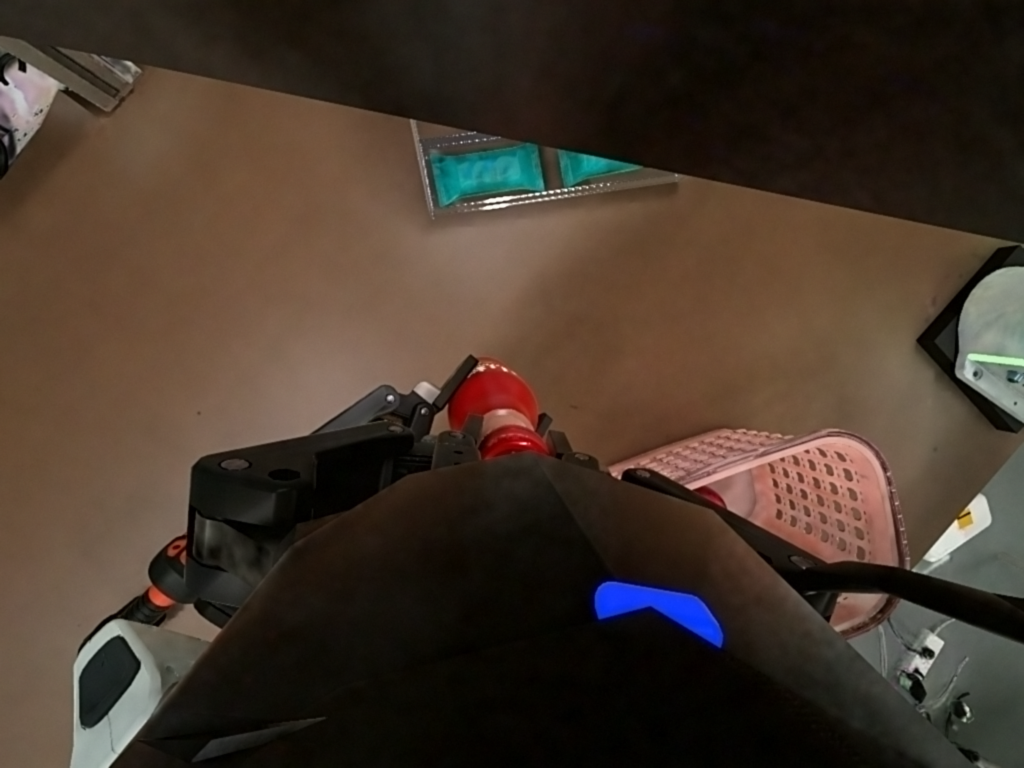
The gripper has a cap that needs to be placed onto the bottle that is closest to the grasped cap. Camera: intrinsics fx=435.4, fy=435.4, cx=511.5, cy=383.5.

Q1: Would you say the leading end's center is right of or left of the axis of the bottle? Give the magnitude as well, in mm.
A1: Right, 0.7 mm

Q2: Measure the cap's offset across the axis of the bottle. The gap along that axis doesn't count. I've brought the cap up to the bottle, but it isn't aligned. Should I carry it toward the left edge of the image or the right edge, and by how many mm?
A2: The left edge, 0.7 mm

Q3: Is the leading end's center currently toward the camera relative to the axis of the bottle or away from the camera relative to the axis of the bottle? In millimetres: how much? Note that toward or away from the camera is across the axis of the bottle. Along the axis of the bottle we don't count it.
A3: Away, 0.6 mm

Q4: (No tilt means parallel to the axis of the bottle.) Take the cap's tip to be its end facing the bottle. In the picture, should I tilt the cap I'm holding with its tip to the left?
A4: Yes

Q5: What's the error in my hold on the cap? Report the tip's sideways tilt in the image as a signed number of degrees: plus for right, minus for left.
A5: 5°

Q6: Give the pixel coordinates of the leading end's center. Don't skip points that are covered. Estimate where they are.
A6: (512, 459)

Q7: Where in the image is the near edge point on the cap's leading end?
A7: (500, 425)

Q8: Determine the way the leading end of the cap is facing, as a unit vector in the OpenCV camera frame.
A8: [-0.02, -0.14, 0.99]

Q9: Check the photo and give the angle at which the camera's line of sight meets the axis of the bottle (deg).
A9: 18°

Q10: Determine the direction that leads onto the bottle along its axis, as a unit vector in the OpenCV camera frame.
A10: [-0.11, -0.13, 0.98]

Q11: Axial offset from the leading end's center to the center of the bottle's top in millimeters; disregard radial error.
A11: 8.8 mm

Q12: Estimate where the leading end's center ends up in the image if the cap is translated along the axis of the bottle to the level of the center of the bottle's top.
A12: (510, 453)
